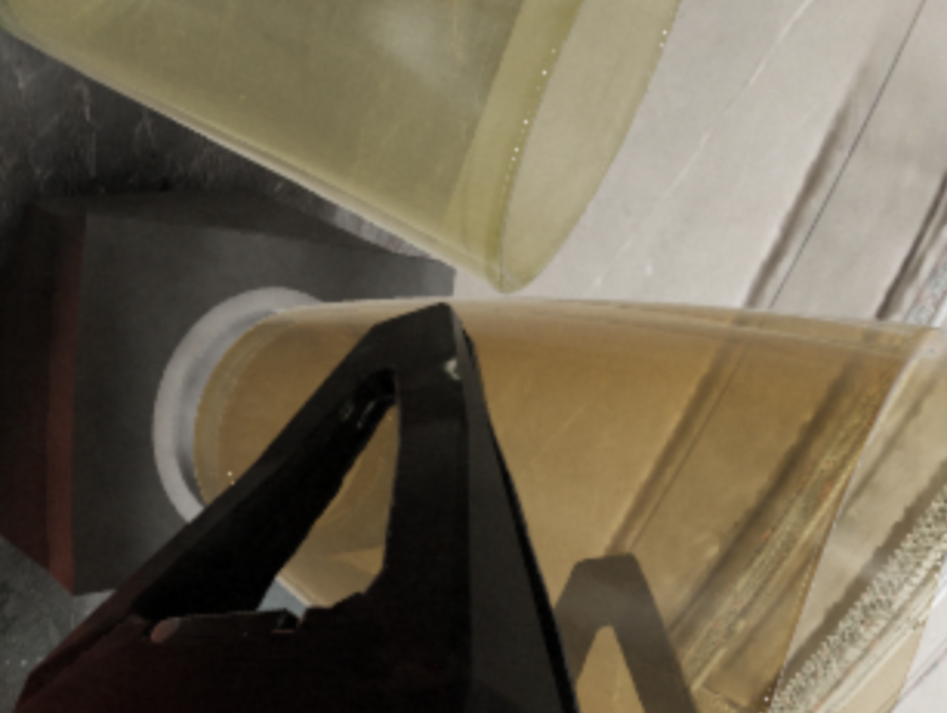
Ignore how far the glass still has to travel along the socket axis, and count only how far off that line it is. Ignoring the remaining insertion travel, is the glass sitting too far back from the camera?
No.

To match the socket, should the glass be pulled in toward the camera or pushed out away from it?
Pushed out

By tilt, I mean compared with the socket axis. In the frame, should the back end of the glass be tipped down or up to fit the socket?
up

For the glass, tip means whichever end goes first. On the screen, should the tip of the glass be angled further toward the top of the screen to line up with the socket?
No

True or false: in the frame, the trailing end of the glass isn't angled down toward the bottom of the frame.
False
